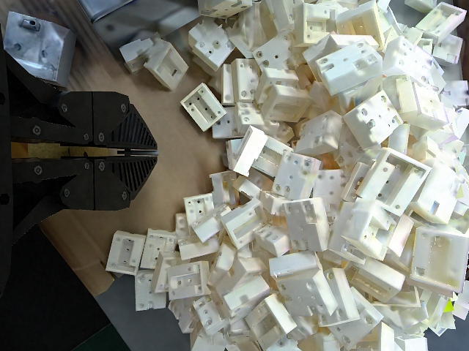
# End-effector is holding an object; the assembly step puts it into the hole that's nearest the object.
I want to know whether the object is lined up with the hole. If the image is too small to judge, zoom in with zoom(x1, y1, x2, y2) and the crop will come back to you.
zoom(70, 100, 170, 200)
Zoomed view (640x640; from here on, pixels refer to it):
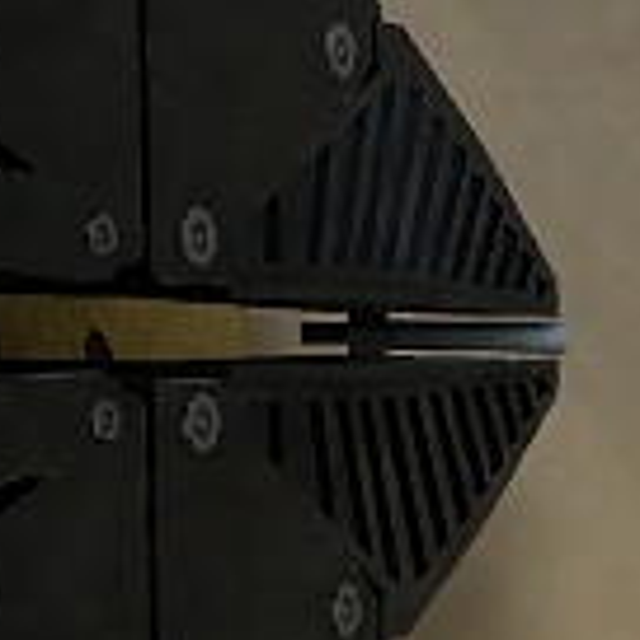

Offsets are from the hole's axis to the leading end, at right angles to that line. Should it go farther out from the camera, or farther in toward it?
Farther out from the camera, 3.6 mm.

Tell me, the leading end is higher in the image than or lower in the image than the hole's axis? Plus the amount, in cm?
higher, 0.05 cm

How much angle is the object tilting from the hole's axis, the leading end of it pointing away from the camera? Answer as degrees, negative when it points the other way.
-7
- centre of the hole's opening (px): (102, 367)
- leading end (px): (301, 332)
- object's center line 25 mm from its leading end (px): (538, 339)
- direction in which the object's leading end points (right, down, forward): [-0.96, -0.01, -0.29]
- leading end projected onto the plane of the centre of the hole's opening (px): (89, 364)
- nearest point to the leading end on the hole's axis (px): (310, 336)
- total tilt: 13 degrees
